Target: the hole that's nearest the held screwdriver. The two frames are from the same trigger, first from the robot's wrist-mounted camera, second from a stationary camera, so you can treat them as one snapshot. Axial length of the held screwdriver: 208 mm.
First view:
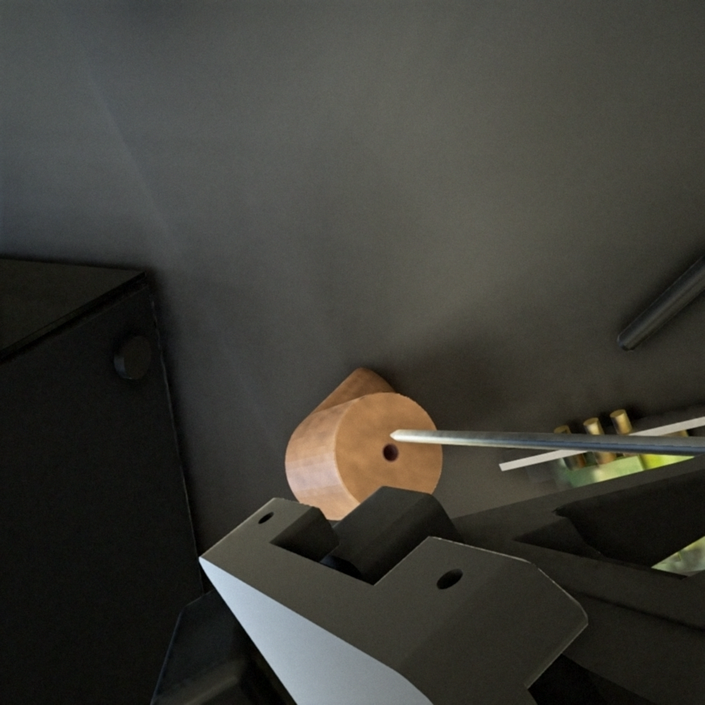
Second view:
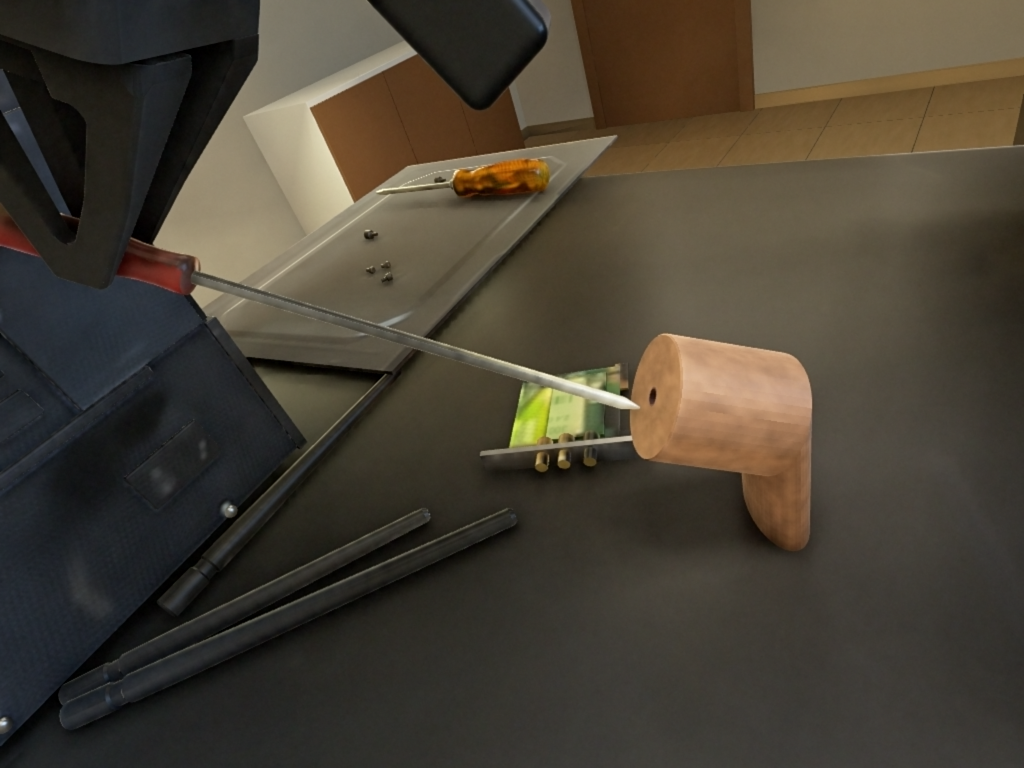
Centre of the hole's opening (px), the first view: (390, 452)
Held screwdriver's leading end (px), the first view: (391, 435)
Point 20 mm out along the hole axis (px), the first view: (420, 446)
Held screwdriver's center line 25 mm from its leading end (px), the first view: (428, 436)
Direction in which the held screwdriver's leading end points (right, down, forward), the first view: [-0.43, 0.07, 0.90]
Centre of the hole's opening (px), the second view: (652, 396)
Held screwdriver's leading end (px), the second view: (639, 407)
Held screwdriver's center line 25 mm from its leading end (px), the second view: (568, 386)
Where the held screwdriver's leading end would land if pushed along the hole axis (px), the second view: (655, 410)
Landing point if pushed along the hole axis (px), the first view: (383, 437)

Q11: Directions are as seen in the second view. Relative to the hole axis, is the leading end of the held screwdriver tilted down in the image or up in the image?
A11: Down

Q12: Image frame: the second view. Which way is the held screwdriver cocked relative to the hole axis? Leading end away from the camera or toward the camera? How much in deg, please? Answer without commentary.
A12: Toward, 1 degree

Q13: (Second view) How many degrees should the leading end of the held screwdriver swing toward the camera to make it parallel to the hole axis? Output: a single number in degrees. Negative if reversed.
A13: -1

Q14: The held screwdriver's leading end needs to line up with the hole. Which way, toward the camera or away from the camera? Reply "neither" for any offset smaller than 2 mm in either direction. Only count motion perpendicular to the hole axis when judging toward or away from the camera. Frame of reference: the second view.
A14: Away

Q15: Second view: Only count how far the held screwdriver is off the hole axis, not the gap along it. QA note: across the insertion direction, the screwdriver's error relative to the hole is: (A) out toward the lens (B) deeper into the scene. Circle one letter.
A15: A

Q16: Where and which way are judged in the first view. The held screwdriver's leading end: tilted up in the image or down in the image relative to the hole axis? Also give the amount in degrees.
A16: Up, 8 degrees
